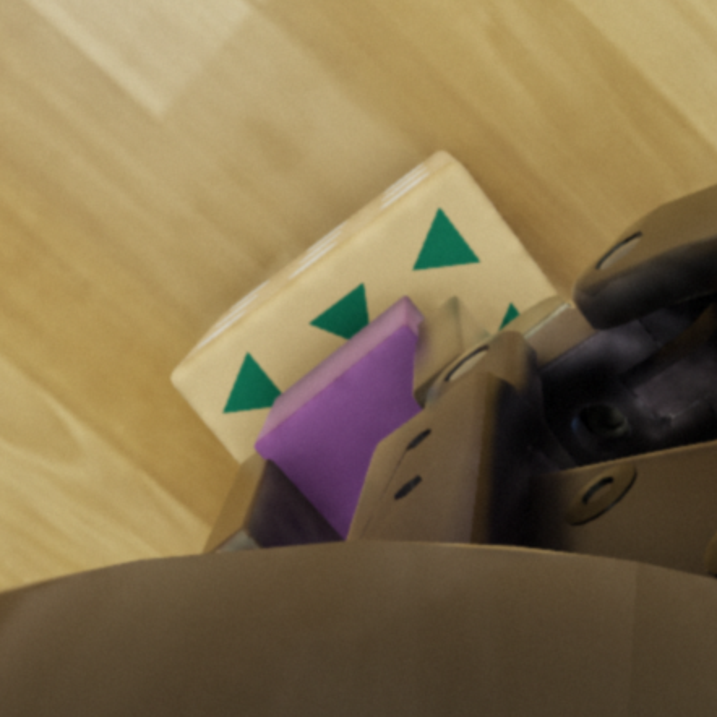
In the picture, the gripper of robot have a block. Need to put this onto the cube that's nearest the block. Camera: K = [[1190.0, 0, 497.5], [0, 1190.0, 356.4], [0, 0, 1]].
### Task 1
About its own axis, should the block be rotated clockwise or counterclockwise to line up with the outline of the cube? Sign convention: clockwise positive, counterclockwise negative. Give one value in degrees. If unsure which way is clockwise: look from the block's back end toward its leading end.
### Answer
2

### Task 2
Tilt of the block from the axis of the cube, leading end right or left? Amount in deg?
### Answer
0°

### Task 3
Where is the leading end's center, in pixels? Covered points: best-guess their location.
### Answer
(395, 412)

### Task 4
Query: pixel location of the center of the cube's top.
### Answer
(421, 410)

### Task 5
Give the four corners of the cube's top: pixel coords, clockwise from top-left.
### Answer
(165, 378), (456, 158), (665, 441), (388, 644)

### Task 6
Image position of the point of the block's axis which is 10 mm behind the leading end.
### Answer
(394, 430)

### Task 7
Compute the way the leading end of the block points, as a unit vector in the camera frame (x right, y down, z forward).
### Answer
[-0.07, -0.20, 0.98]

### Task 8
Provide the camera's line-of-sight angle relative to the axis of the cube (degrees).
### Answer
14

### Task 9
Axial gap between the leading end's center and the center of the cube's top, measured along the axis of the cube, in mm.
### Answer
Unclear when looking along the axis: about 0 to 8 mm. A side view would help.

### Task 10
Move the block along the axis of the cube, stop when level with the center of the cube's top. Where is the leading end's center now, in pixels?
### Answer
(395, 410)

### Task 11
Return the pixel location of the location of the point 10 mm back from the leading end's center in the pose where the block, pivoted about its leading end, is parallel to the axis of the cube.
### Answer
(395, 429)
